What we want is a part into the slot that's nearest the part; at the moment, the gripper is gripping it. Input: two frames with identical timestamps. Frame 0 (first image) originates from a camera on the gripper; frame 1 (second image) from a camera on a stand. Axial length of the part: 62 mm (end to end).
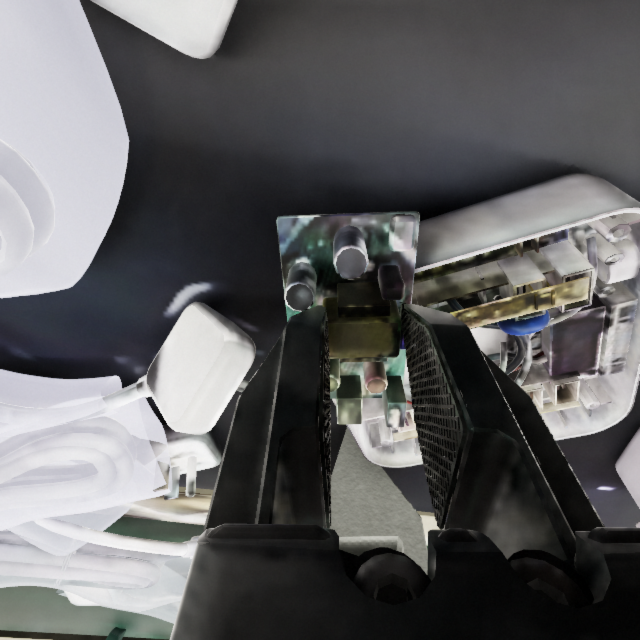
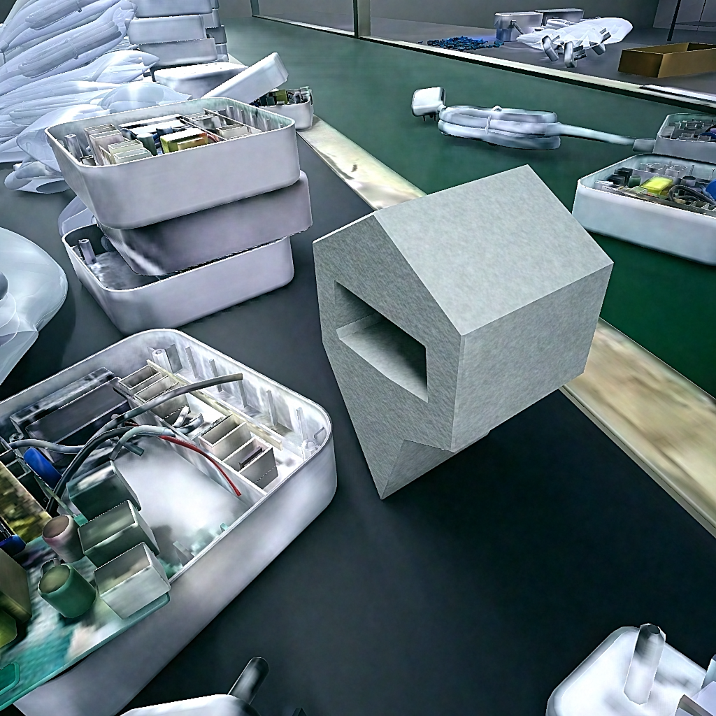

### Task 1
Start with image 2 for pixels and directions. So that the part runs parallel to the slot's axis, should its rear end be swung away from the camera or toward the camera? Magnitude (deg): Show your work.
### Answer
Leading end at (143, 523)
20 mm back along its center line: (50, 577)
If it were straight, that would be at (45, 574)
The difference has a component of 2.3 px away from the camera
At about 1.06 px/mm, that's 2.3 / 1.06 = 2.2 mm
Its rear end leans asin(2.2 / 20) = 6° that way, so its leading end points toward the camera
Answer: toward, 6°
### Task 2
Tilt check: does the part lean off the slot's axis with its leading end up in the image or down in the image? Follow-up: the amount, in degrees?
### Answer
up, 3°
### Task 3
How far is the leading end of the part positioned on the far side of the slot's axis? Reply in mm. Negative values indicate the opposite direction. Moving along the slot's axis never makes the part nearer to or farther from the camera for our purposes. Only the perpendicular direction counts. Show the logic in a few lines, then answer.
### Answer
Image 2: leading end at (143, 523), slot at (376, 340)
Image 1: leading end at (349, 411), slot at (354, 562)
Let g be the gap along the axis, d the offset away from image 2's camera, and s the offset downward in image 2
s ≈ 15.2 mm
In image 2 it looks 63.4 mm out along the axis: 0.88 g + 0.48 d - 0.03 s = 63.4
In image 1 it looks 1.8 mm across the axis (right is positive): 0.73 d - 0.68 s = 1.8
Solving: g = 63.5 mm, d = 16.6 mm
Answer: 16.6
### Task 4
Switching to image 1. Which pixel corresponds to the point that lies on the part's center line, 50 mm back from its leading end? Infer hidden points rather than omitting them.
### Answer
(349, 269)
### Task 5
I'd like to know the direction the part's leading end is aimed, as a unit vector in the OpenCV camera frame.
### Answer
[0.04, 0.84, 0.55]
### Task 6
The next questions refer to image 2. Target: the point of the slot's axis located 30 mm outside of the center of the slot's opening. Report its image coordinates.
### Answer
(268, 388)
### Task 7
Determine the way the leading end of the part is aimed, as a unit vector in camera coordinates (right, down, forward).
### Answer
[0.83, -0.45, 0.34]
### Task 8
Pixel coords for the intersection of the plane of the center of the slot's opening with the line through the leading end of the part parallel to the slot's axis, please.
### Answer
(375, 404)
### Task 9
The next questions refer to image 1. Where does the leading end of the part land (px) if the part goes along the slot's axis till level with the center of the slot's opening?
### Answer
(354, 503)
